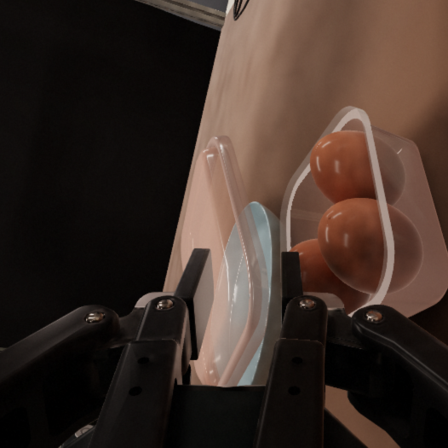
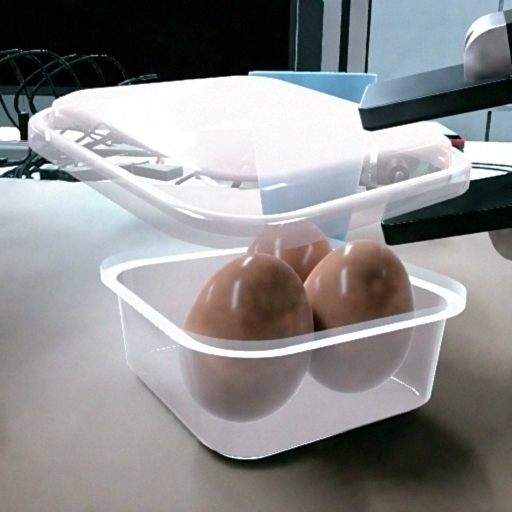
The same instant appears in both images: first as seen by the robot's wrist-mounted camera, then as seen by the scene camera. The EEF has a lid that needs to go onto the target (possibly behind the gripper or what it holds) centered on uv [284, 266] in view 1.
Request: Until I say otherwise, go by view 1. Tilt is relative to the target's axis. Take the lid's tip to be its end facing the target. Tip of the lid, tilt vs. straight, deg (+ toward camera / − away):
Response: -3°
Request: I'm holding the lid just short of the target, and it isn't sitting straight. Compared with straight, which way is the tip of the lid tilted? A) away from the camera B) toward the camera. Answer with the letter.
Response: A
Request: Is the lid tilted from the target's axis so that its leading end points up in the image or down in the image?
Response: up
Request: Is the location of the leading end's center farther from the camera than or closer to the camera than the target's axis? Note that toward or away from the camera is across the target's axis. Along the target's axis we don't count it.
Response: farther
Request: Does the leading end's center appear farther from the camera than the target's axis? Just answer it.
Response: yes
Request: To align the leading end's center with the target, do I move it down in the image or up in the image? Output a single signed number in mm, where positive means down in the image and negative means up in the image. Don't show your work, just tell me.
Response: -3.1
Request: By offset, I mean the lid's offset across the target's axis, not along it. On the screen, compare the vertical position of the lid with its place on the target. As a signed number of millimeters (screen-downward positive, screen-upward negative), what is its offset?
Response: +3.1 mm
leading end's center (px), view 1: [223, 263]
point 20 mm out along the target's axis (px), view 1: [247, 260]
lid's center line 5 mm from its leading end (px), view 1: [213, 263]
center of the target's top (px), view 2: [258, 256]
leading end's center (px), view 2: [247, 155]
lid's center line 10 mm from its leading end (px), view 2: [250, 121]
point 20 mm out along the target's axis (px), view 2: [259, 190]
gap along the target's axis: 30.6 mm
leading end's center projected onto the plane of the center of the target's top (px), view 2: [246, 258]
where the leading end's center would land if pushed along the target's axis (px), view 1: [281, 272]
